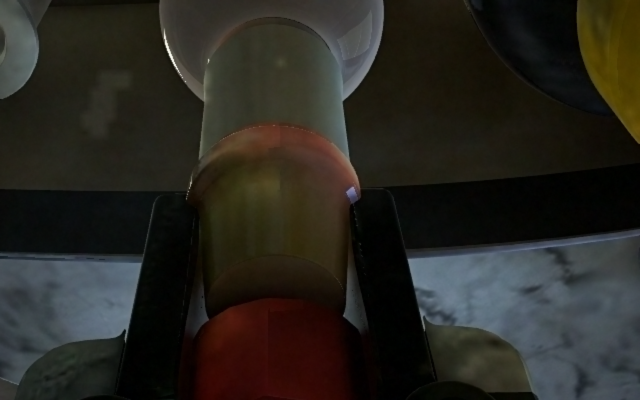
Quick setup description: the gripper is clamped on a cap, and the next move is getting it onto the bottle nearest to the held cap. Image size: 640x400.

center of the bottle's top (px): [276, 306]
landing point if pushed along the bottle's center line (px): [277, 345]
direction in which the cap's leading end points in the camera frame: [-0.06, -0.62, 0.78]

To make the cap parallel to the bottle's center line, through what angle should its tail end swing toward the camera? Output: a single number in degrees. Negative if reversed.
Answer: 0

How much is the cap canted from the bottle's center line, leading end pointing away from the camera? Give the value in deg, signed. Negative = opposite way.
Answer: 0

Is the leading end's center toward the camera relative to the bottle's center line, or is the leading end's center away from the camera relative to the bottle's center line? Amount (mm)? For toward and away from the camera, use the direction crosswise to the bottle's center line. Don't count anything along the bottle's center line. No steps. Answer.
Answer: away, 7 mm
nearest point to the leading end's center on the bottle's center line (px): [276, 321]
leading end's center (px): [277, 360]
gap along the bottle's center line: 3 mm
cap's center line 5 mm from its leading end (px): [278, 391]
